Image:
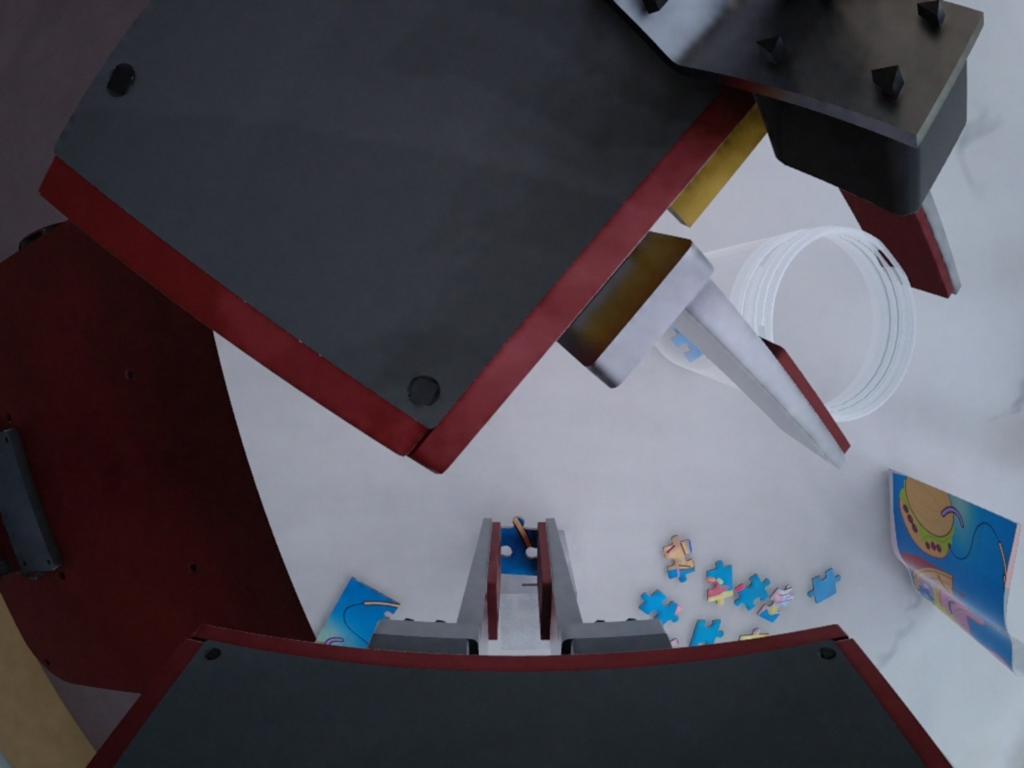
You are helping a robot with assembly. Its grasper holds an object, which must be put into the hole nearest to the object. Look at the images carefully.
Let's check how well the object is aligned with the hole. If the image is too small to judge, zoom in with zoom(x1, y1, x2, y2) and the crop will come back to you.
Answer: zoom(450, 480, 590, 620)
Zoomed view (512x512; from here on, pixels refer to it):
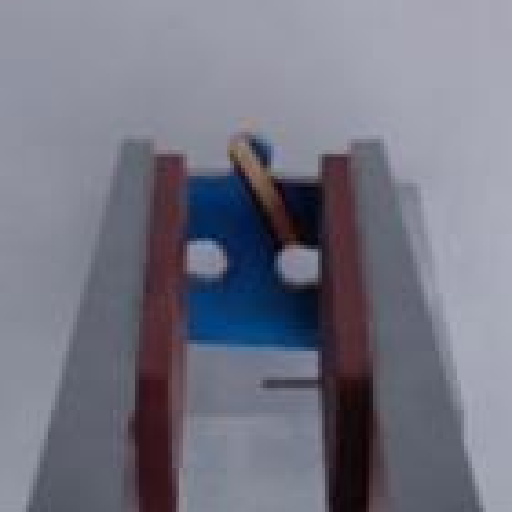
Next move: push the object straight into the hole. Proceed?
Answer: Not yet. Swing the object's back end 3° away from the camera, pivoting on its leading end. Turn it 8° counterclockwise, as seen from its back end. Move the object 0.9 cm right and 0.8 cm away from the camera. Then slide it straight in.
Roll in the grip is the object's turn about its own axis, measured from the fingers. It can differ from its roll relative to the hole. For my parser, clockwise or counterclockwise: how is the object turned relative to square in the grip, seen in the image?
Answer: clockwise
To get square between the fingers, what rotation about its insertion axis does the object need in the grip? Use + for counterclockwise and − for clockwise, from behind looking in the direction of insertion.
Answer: 7°
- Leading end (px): x=251, y=344
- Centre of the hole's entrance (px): x=334, y=382
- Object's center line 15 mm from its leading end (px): x=251, y=220
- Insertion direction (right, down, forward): [0.02, 0.99, 0.15]
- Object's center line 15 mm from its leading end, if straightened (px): x=250, y=217
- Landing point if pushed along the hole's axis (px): x=252, y=421
